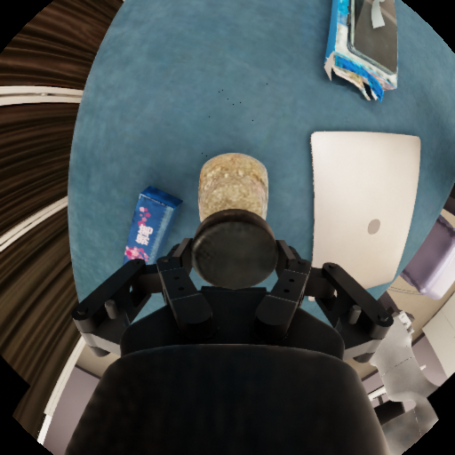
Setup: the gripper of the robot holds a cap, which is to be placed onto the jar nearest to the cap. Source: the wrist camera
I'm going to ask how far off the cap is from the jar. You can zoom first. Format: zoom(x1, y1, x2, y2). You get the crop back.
zoom(160, 170, 300, 310)
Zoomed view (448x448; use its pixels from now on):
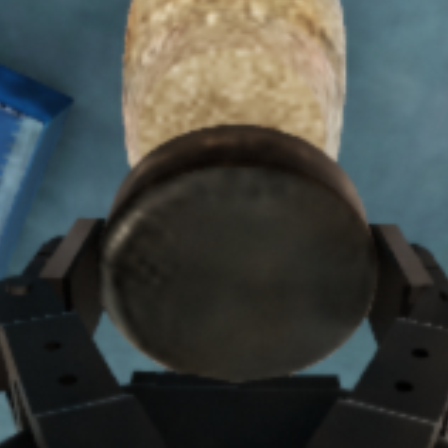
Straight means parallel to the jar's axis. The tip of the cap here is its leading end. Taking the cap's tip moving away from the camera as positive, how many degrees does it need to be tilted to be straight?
3°
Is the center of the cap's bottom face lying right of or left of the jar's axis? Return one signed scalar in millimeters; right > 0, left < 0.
2.5
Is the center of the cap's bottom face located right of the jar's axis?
Yes
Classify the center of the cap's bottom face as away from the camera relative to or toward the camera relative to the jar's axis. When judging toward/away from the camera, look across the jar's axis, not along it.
Away
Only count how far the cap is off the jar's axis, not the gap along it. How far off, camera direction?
13.9 mm too far from the camera.
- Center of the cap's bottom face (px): [237, 242]
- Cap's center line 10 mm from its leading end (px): [236, 266]
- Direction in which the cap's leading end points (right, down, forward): [0.04, -0.50, 0.86]
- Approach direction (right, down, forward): [0.04, -0.46, 0.89]
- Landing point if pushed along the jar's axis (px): [238, 183]
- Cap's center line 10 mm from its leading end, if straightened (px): [236, 264]
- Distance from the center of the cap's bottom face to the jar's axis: 14.1 mm
